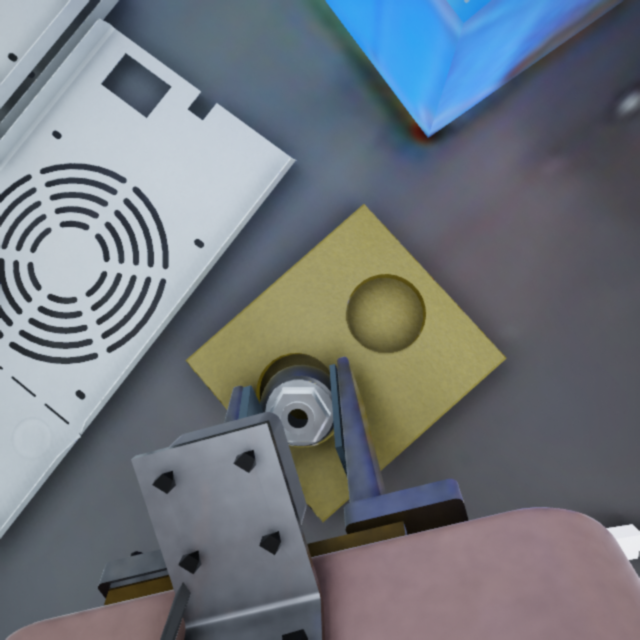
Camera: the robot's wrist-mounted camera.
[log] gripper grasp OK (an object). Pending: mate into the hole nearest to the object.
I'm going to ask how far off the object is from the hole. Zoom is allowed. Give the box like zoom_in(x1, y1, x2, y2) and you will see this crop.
zoom_in(220, 320, 400, 500)
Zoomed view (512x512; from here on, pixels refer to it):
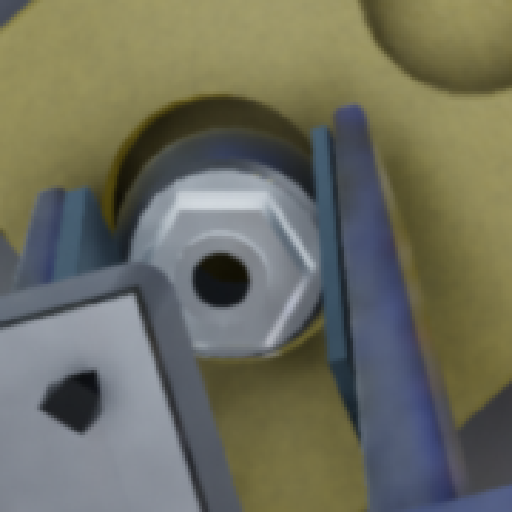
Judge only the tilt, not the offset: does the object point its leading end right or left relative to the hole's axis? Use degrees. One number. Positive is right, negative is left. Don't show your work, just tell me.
2
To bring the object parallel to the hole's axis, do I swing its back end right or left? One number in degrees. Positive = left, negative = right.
-2
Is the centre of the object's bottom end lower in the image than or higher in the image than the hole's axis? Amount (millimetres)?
3.7 mm lower
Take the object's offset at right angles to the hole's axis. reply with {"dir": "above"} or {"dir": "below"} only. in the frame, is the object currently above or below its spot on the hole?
{"dir": "below"}
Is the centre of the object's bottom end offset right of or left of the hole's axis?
right
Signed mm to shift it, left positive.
3.4 mm
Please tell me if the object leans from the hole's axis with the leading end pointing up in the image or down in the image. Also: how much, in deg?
16 degrees up
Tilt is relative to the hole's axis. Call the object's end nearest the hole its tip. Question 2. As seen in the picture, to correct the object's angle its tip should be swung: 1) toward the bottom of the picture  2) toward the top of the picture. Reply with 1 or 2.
1
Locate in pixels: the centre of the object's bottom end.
[234, 239]
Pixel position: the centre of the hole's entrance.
[215, 207]
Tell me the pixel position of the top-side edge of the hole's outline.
[216, 93]
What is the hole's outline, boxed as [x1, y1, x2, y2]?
[103, 94, 329, 322]
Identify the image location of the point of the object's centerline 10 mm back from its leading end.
[225, 266]
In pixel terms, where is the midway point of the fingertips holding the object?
[224, 219]
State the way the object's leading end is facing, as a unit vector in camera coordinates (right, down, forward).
[0.08, -0.18, 0.98]
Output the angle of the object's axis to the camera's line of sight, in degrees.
20
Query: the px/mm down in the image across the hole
7.5
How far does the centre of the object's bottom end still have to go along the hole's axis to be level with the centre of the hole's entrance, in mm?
Unclear when looking along the axis: about 5 to 28 mm. A side view would settle it.
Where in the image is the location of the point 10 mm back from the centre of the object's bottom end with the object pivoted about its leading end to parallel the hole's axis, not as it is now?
[228, 243]
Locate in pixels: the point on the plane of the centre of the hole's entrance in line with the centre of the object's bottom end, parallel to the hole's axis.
[240, 235]
